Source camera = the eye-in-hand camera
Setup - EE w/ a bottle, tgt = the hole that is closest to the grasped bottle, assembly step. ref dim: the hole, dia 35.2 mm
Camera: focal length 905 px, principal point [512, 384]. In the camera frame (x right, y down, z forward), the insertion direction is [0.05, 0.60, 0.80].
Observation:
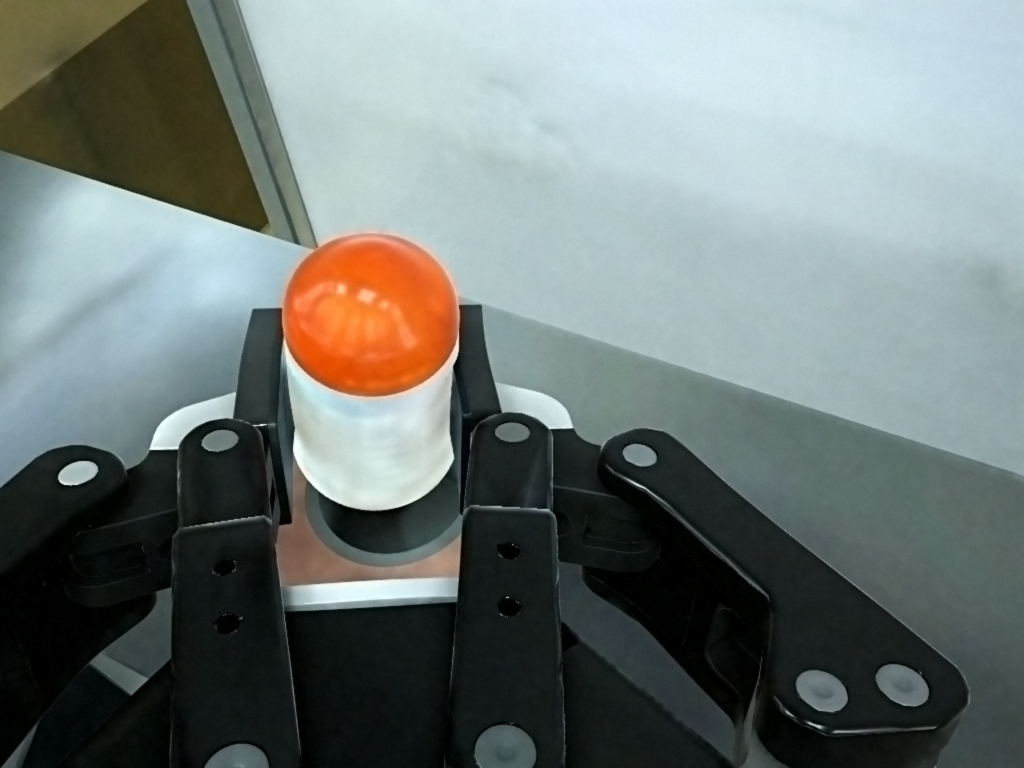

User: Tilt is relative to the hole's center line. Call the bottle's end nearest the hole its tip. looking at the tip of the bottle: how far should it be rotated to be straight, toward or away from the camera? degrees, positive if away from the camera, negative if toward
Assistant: -11°
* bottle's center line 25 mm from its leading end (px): [374, 379]
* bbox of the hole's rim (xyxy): [318, 422, 468, 553]
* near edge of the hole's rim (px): [413, 549]
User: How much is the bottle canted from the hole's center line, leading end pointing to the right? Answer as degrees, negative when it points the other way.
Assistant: -6
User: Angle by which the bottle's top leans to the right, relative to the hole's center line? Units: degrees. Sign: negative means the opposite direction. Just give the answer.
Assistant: 6
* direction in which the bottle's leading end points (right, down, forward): [-0.11, 0.48, 0.87]
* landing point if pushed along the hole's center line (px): [393, 491]
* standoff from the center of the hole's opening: 23.2 mm
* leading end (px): [376, 436]
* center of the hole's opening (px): [393, 484]
